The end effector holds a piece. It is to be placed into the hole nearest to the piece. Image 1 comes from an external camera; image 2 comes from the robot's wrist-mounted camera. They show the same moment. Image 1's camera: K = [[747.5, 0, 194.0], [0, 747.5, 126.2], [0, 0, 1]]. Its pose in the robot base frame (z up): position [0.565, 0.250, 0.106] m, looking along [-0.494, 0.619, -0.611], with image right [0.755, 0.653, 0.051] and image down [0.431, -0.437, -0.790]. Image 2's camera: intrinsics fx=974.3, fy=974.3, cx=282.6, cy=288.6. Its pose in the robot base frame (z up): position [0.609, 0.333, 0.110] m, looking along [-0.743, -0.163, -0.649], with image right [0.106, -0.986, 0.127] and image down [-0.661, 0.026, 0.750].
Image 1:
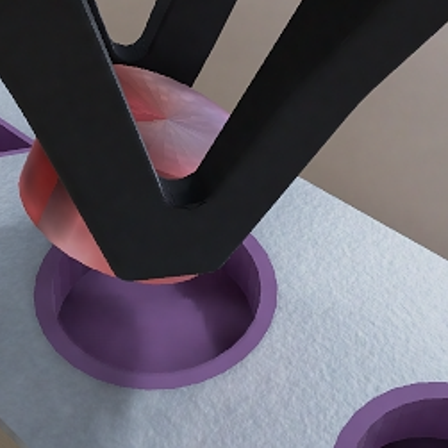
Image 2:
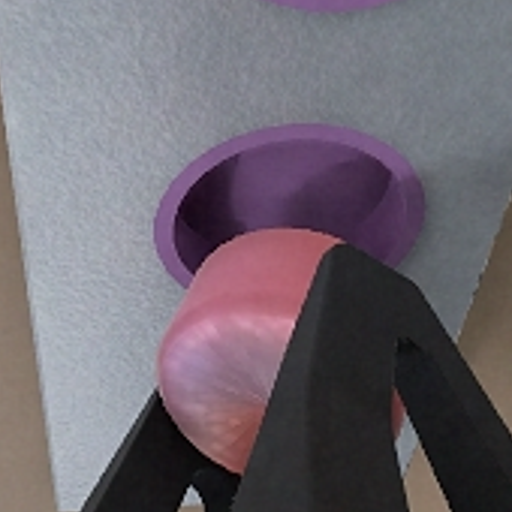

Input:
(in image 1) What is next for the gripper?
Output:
Tilt the piece's tail end 22° left and 9° to the near side, pivoting on its leading end. Shift the piece 5.7 mm right and 4.5 mm to the near side. Then guide it straight in.
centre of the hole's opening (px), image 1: [157, 282]
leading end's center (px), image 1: [121, 208]
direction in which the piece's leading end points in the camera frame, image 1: [-0.42, 0.81, 0.42]
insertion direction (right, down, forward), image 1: [-0.05, 0.79, 0.61]
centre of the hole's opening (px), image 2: [291, 228]
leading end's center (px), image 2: [301, 324]
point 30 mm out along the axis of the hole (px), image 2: [323, 402]
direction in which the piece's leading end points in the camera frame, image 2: [0.22, -0.58, 0.78]
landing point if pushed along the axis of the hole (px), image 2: [290, 262]
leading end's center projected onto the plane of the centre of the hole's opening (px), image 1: [122, 261]
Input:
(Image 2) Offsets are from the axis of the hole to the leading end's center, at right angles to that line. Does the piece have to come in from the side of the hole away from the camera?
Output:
Yes
